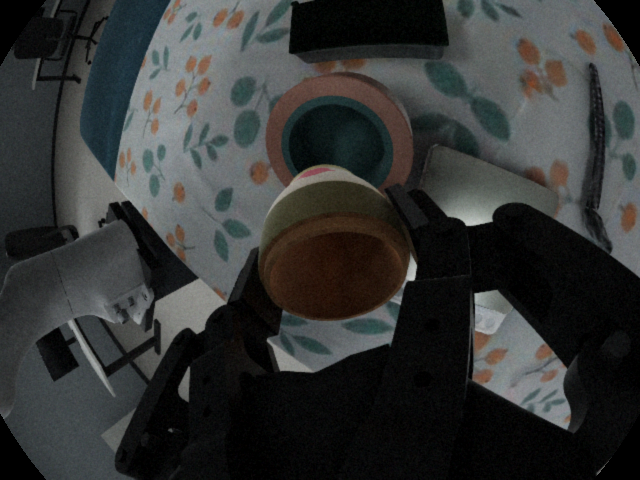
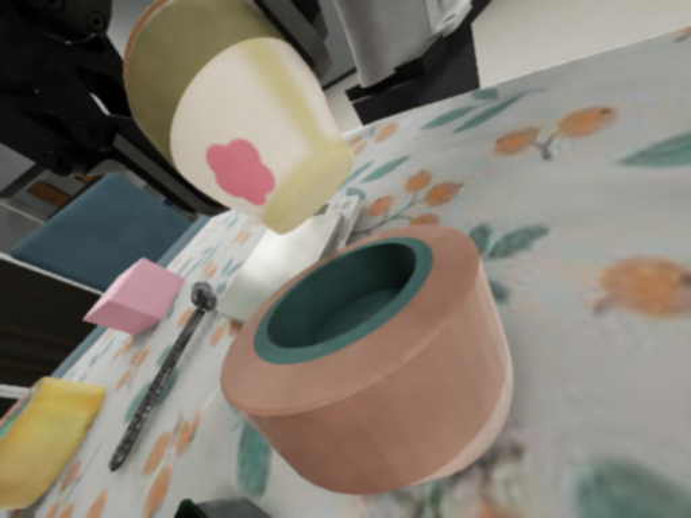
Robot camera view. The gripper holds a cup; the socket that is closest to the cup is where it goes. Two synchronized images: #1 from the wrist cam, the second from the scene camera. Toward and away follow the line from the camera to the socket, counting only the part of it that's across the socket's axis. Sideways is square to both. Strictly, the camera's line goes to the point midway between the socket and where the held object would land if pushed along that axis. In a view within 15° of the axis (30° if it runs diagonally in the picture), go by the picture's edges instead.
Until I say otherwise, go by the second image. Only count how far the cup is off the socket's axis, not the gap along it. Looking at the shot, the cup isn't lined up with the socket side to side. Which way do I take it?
Left
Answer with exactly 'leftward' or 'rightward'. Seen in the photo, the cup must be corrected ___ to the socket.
leftward
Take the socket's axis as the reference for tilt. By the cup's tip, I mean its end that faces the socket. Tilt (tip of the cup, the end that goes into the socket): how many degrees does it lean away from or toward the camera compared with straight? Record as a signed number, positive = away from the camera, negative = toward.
-14°
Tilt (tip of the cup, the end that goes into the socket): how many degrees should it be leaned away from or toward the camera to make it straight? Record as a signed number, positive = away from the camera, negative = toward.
14°
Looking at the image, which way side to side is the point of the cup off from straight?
Right
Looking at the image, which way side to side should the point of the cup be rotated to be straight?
Left
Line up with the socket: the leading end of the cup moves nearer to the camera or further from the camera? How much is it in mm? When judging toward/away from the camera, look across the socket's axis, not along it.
nearer, 11.3 mm
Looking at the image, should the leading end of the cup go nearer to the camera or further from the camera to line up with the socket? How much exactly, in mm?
nearer, 11.3 mm
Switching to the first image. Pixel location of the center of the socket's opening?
[334, 152]
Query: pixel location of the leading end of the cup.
[324, 199]
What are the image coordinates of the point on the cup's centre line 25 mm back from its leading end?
[329, 229]
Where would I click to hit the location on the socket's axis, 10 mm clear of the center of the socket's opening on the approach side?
[330, 158]
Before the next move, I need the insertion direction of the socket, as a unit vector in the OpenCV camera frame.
[0.28, -0.65, 0.70]
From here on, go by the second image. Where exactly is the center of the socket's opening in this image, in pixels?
[338, 284]
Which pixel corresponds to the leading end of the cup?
[317, 198]
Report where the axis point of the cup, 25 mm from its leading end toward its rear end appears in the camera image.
[269, 148]
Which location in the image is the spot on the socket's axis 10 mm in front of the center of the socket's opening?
[324, 261]
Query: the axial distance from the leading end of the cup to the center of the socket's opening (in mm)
29.7 mm
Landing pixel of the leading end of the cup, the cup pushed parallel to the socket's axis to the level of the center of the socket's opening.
[352, 264]
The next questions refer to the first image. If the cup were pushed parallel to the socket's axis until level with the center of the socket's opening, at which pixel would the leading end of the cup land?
[337, 173]
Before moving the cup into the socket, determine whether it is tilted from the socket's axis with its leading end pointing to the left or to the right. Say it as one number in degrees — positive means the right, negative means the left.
-18
